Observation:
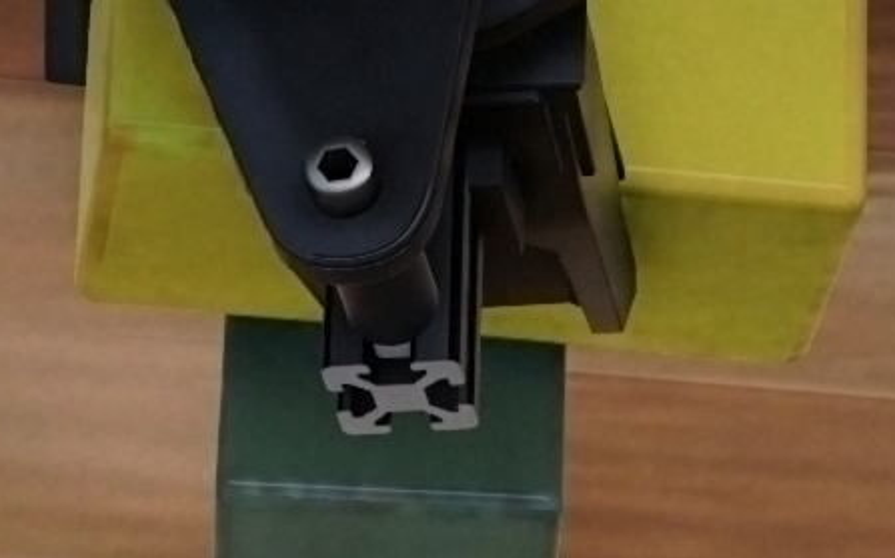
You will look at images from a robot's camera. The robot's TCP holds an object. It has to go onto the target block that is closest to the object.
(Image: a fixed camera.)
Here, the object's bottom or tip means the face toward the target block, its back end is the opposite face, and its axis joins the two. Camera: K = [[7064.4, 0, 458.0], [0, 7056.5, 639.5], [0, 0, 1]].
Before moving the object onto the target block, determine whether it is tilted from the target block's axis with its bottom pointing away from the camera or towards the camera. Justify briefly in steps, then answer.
If it were straight, the object would be seen about 44° from end-on
It's seen about 30° from end-on
Its back end leans 44 - 30 = 14° towards the camera, so its bottom points away from the camera
Answer: away
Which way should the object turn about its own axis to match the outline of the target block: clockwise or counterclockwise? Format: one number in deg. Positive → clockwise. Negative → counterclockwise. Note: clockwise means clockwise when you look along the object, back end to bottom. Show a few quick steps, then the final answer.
Across its bottom, its midline runs from (81, 153) to (805, 219)
Matched to the target block, that would run from (82, 145) to (805, 226)
So it's rolled about 1° counterclockwise
Answer: +1
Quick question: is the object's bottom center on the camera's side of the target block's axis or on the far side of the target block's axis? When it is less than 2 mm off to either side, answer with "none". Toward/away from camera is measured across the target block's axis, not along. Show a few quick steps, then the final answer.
Bottom at (445, 186), target block at (394, 367)
Gap along the axis ≈ 6.8 mm
Pushed straight on, it lands at (441, 242)
Its miss has a component of 127.5 px away from the camera
Scale that way ≈ 8.9 px/mm
Offset = 127.5 / 8.9 = 14.3 mm
Answer: far side
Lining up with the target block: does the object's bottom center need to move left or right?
left
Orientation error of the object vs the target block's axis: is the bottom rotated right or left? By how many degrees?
left, 5°
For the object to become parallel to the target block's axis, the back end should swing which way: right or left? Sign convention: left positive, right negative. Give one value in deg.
+5
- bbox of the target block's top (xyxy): [211, 227, 571, 511]
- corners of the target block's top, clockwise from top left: (229, 227), (571, 247), (565, 511), (211, 490)
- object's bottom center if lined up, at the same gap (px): (398, 311)
